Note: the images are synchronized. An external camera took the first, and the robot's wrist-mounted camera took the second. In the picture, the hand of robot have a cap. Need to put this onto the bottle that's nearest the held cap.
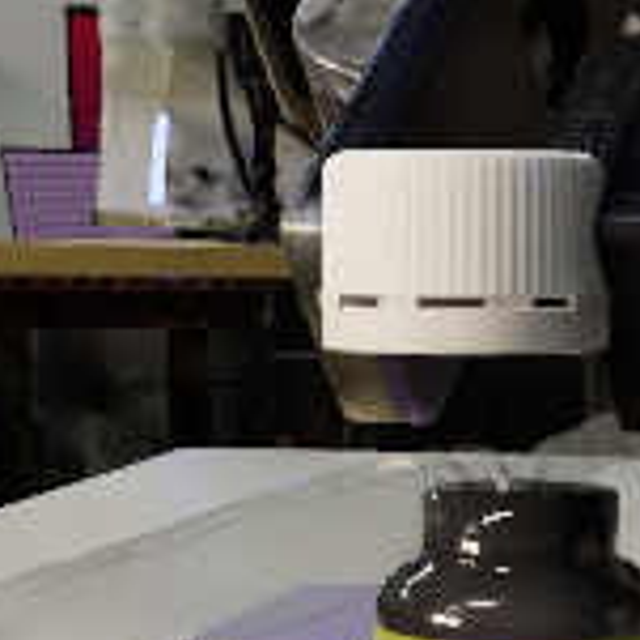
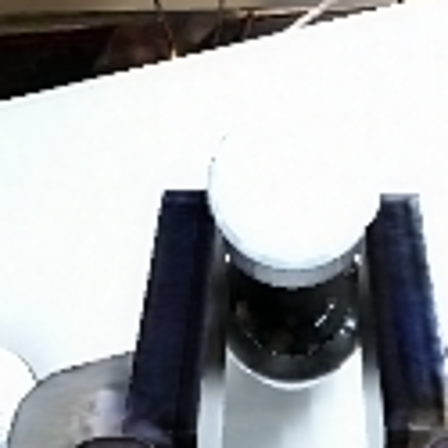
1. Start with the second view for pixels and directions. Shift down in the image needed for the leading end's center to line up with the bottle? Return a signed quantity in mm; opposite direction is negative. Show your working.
Leading end at (292,206), bottle at (292,296)
Gap along the axis ≈ 11.8 mm
Pushed straight on, it lands at (291,222)
Its miss has a component of 74.5 px up in the image
Scale that way ≈ 6.99 px/mm
Offset = 74.5 / 6.99 = 10.7 mm
So: 10.7

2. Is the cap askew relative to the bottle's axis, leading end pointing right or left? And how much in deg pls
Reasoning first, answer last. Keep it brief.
Leading end at (292,206)
10 mm back along its center line: (292,191)
If it were straight, that would be at (292,191)
The difference has a component of 0.7 px right
At about 8.15 px/mm, that's 0.7 / 8.15 = 0.1 mm
Its tail end leans asin(0.1 / 10) = 1° that way, so its leading end points left
So: Left, 1 degree

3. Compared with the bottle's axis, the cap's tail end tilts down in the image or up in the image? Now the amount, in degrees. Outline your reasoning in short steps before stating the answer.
Leading end at (292,206)
10 mm back along its center line: (292,191)
If it were straight, that would be at (292,191)
The difference has a component of 0.1 px up in the image
At about 7.99 px/mm, that's 0.1 / 7.99 = 0.0 mm
Its tail end leans asin(0.0 / 10) = 0° that way
So: 0 degrees
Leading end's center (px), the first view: (466,347)
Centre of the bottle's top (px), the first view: (520,490)
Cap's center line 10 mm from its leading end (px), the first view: (464,210)
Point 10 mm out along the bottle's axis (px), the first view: (520,364)
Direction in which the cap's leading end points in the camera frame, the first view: [0.00, 0.97, 0.22]
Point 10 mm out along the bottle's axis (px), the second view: (292,289)
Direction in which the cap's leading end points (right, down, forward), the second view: [-0.01, 0.26, 0.97]
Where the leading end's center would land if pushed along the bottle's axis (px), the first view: (467,504)

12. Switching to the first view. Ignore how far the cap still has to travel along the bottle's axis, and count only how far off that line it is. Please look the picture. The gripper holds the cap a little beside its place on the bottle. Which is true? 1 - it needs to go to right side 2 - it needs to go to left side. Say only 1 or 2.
1
